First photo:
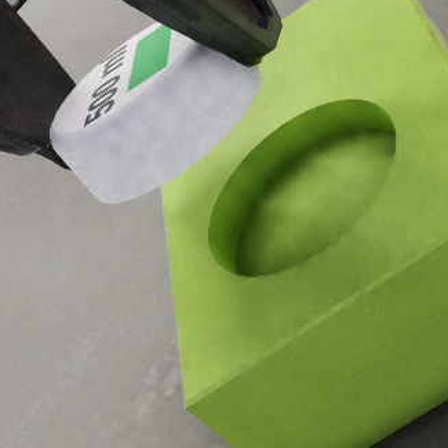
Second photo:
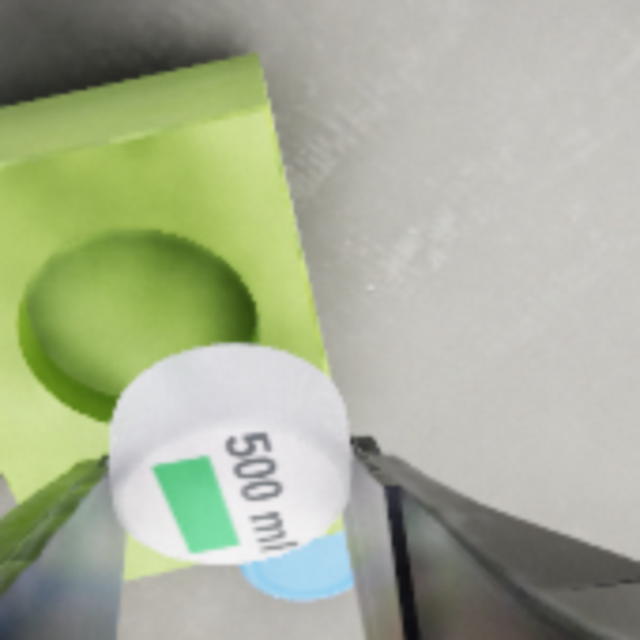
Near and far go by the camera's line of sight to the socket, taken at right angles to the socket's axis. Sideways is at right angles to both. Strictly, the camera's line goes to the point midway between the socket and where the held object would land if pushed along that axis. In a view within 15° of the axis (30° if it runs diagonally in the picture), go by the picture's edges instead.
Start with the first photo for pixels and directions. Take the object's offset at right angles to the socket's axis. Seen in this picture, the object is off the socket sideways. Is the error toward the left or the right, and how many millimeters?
Toward the left, 8 mm
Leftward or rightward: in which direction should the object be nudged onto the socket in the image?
Rightward
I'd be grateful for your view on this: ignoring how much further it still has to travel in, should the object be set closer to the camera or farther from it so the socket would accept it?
closer
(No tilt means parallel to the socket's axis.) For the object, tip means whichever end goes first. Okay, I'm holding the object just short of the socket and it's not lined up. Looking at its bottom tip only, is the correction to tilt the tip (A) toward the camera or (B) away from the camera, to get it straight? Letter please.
B
